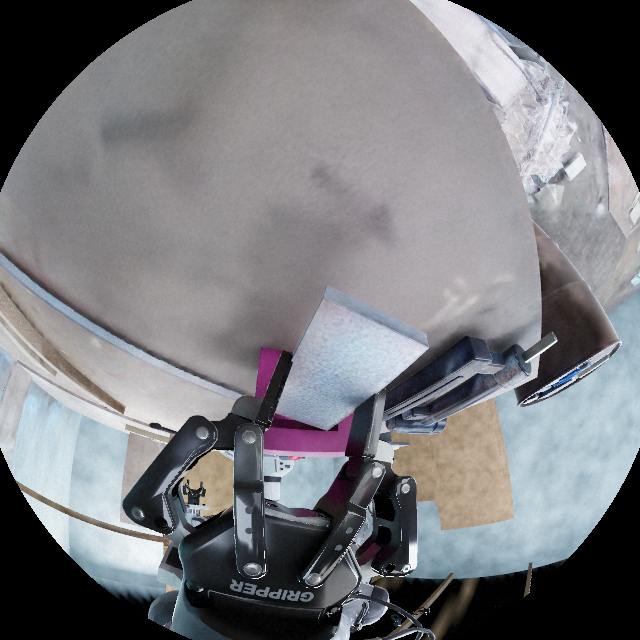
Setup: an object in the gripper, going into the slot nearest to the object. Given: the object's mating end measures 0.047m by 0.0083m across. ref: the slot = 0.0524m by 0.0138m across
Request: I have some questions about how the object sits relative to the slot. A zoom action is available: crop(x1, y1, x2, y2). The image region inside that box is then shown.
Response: crop(210, 270, 410, 470)
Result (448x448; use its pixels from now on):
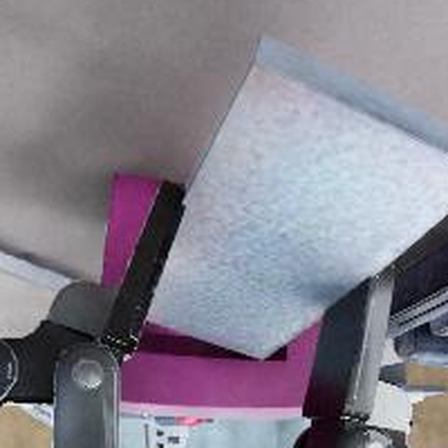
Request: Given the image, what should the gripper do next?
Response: Swing the object's rear end 4.8° left and 6.0° down in the image, pivoting on its leading end. Turn it 14.2° counterclockwise, as seen from its rear end. Shift the object 6.1 mm right. Then guide it straight in.
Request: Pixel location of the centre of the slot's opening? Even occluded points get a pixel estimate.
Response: (212,338)
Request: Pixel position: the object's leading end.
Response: (198,327)
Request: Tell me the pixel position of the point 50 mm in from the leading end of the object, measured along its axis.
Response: (258,261)
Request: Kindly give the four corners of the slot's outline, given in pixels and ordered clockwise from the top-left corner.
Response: (135,311), (286,323), (287,361), (132,351)
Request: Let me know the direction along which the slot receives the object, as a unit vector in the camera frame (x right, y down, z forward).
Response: [-0.28, 0.58, 0.76]
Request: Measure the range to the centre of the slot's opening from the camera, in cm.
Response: 18.2 cm
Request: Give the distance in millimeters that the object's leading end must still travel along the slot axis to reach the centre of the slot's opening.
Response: 6.9 mm
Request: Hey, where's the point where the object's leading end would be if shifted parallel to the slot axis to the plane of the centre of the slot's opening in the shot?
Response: (194,332)
